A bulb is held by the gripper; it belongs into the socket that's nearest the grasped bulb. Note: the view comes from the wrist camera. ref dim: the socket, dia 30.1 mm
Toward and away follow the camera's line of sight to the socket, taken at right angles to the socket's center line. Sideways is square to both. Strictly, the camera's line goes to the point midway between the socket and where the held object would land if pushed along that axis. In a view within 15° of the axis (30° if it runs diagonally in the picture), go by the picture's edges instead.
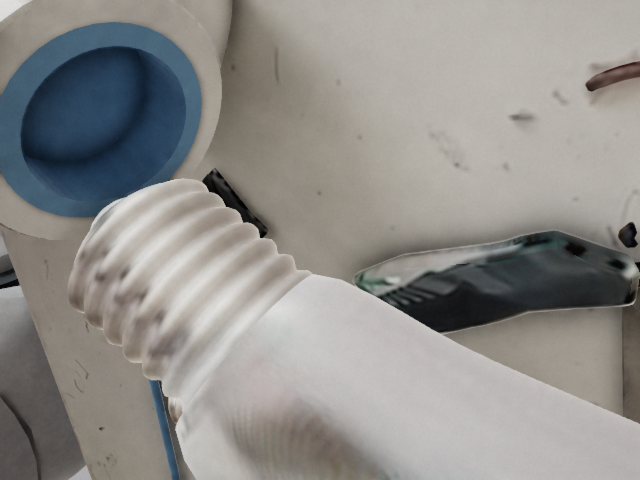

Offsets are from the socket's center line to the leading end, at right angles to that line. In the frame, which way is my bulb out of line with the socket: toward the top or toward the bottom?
bottom
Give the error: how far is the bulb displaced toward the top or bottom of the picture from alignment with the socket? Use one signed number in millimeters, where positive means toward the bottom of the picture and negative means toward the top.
+10.3 mm
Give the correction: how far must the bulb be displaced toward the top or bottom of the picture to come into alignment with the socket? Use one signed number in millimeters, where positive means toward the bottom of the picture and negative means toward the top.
-10.3 mm
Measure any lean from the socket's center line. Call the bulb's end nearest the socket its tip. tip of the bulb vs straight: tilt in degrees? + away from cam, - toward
-13°
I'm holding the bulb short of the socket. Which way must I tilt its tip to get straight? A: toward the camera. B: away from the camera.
B
